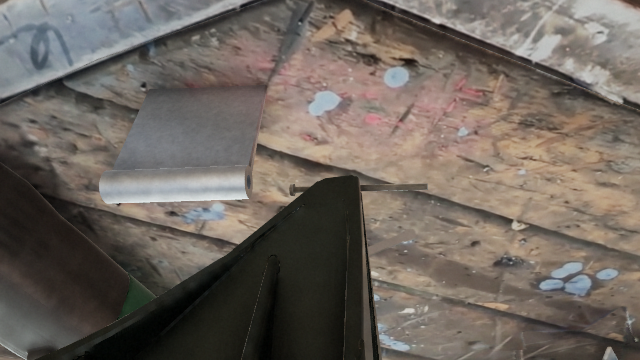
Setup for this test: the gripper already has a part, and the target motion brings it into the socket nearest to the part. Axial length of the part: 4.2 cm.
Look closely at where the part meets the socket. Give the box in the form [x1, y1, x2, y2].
[210, 50, 410, 250]
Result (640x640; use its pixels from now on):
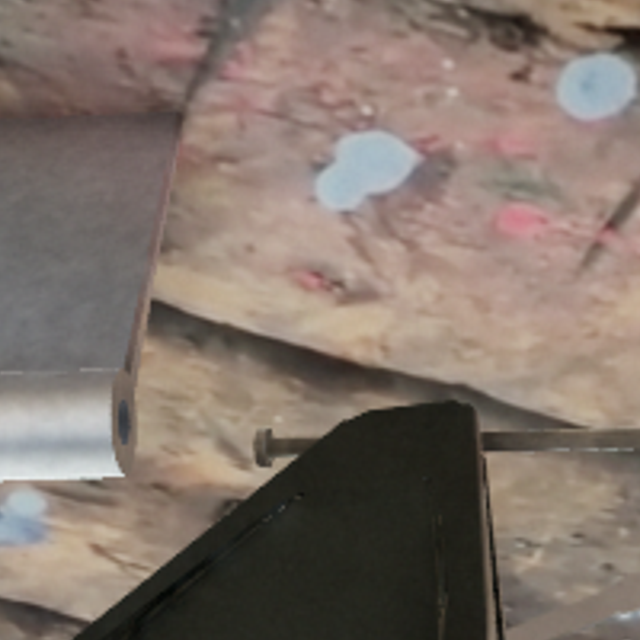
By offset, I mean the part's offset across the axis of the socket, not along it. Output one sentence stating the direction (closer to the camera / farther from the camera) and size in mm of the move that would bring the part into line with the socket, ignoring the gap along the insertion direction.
Move it 3.0 mm farther from the camera.
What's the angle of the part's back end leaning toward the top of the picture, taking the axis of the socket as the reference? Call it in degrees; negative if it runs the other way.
0
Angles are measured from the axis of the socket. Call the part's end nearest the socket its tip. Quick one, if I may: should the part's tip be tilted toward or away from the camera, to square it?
Toward
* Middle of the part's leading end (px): (259, 448)
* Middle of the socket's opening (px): (124, 422)
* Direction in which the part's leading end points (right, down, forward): [-0.97, 0.03, 0.23]
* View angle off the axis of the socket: 76 deg
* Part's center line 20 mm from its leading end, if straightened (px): (465, 441)
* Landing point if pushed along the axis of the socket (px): (117, 453)
